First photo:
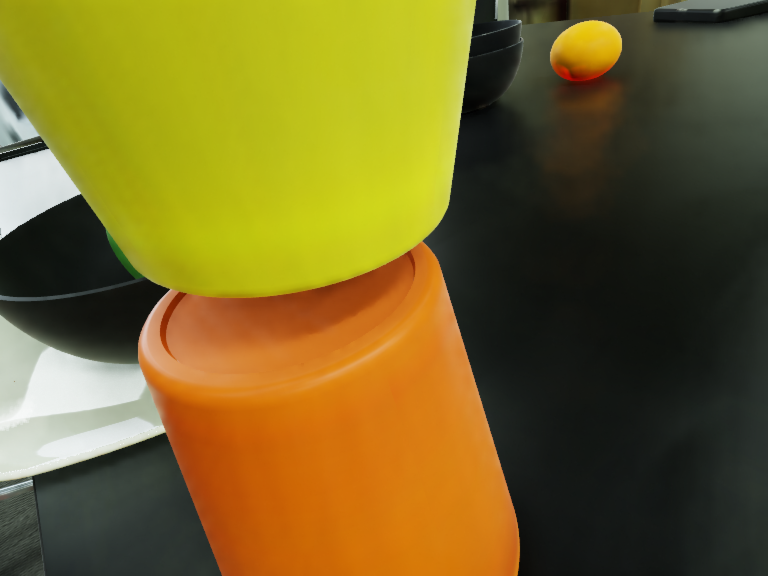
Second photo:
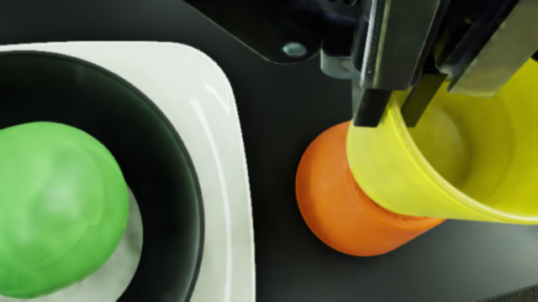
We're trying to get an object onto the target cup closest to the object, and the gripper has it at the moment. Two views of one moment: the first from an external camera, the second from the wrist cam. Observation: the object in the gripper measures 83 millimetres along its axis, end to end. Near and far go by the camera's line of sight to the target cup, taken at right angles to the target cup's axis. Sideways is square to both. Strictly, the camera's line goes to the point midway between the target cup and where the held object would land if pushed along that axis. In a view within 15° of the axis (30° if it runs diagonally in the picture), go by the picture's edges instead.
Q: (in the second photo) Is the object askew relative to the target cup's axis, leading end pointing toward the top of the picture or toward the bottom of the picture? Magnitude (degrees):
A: down, 1 degree
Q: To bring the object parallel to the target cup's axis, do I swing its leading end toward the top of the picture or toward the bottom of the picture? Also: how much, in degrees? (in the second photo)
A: up, 1 degree
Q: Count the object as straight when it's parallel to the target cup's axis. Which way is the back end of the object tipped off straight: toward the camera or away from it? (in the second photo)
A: The back end is tipped away from the camera.
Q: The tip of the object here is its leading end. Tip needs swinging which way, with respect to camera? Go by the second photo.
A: Away from the camera.
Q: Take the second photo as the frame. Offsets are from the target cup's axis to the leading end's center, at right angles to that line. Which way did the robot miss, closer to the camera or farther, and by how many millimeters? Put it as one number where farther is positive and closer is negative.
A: -1.0 mm
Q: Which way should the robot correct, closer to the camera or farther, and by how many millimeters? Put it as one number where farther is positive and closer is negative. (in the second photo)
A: +1.0 mm
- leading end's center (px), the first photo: (294, 212)
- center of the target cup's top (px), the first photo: (289, 283)
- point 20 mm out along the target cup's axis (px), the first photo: (253, 178)
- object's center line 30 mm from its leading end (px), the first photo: (250, 19)
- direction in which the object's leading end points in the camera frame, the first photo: [0.10, 0.82, 0.56]
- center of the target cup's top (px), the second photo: (409, 167)
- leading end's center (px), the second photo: (409, 150)
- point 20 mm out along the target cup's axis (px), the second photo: (425, 159)
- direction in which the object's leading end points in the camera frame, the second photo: [-0.14, 0.22, 0.96]
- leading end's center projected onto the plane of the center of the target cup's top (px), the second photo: (401, 154)
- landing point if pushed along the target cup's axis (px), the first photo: (310, 265)
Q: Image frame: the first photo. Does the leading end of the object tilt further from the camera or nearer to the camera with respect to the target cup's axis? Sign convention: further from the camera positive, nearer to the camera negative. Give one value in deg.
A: 3
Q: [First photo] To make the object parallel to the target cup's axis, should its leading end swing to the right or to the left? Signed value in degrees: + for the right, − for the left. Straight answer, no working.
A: 4
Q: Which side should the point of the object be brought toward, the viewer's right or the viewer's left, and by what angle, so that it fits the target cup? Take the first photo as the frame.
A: The viewer's right, 4°
